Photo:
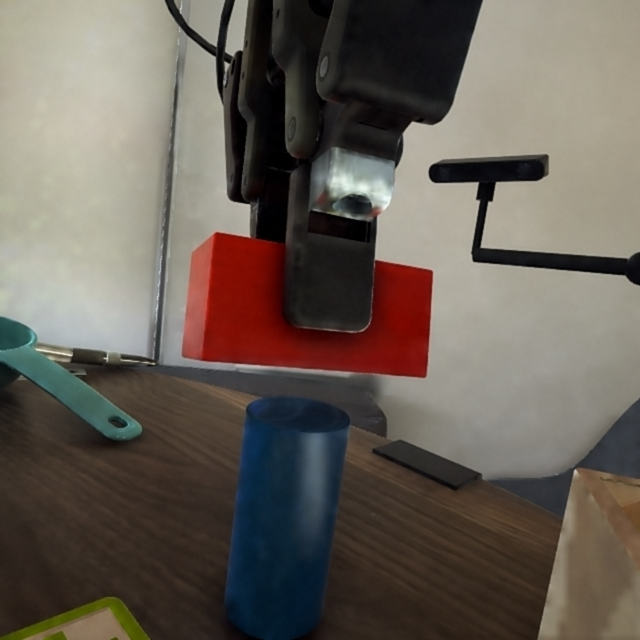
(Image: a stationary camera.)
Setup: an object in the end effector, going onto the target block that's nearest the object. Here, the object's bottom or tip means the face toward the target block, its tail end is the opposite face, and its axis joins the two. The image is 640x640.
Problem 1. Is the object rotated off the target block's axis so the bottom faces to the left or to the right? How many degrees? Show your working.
Bottom at (302,367)
10 mm back along its center line: (305,330)
If it were straight, that would be at (307,331)
The difference has a component of 1.4 px to the left
At about 3.73 px/mm, that's 1.4 / 3.73 = 0.4 mm
Its tail end leans asin(0.4 / 10) = 2° that way, so its bottom points to the right
So: 2° right
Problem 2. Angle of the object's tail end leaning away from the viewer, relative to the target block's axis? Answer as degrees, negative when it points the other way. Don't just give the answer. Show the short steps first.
Bottom at (302,367)
10 mm back along its center line: (305,330)
If it were straight, that would be at (307,331)
The difference has a component of 1.5 px away from the viewer
At about 0.67 px/mm, that's 1.5 / 0.67 = 2.2 mm
Its tail end leans asin(2.2 / 10) = 13° that way, so its bottom points toward the viewer
So: 13
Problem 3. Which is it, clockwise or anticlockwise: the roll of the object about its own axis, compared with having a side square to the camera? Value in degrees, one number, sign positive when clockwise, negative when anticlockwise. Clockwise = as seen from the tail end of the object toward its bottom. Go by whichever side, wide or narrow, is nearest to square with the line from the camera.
-22
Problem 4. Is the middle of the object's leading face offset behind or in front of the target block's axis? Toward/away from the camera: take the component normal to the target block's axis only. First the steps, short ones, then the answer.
Bottom at (302,367), target block at (298,412)
Gap along the axis ≈ 13.8 mm
Pushed straight on, it lands at (296,416)
Its miss has a component of 4.6 px toward the viewer
Scale that way ≈ 1.2 px/mm
Offset = 4.6 / 1.2 = 3.8 mm
So: in front
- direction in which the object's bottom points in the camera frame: [-0.08, 0.99, -0.07]
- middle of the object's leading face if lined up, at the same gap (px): (304,364)
